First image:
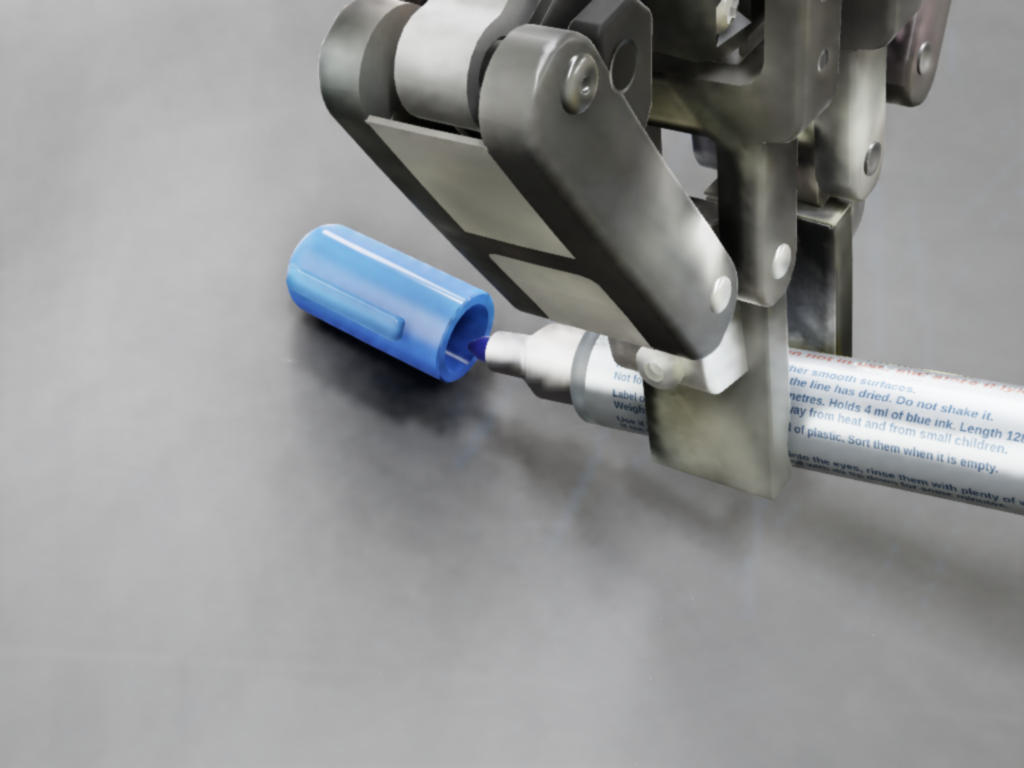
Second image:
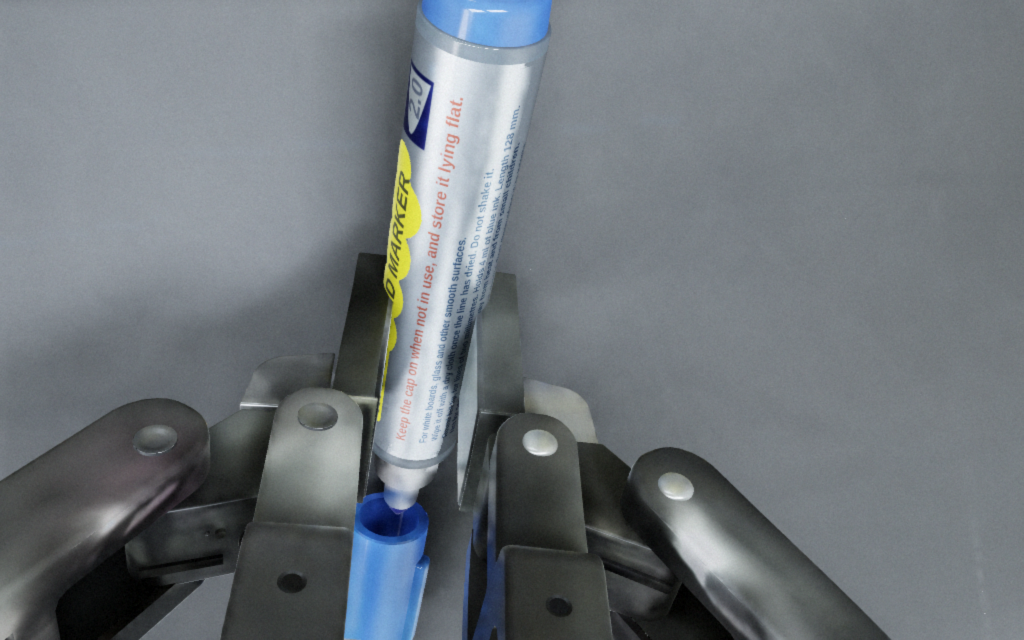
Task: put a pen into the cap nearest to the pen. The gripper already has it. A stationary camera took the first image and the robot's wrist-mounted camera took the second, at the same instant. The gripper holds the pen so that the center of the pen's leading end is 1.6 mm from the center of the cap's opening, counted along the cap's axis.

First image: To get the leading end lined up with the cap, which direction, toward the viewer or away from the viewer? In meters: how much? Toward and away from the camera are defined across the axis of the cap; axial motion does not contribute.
away, 0.0012 m
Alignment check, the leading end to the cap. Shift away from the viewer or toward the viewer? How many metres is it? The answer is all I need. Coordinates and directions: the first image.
away, 0.0012 m
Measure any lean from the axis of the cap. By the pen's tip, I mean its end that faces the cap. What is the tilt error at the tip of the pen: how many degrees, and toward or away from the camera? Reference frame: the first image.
12.7° away from the camera
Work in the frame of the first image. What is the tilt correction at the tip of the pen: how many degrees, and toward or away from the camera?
12.7° toward the camera
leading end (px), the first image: (469, 346)
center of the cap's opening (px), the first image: (466, 338)
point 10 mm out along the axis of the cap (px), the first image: (513, 360)
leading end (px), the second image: (397, 511)
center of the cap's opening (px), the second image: (389, 516)
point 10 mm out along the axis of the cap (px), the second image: (395, 479)
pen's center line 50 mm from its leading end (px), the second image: (425, 354)
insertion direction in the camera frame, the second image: [-0.19, 0.89, 0.42]
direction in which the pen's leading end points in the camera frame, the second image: [-0.19, 0.71, 0.67]
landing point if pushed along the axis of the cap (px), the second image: (396, 517)
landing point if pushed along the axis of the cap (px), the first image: (461, 342)
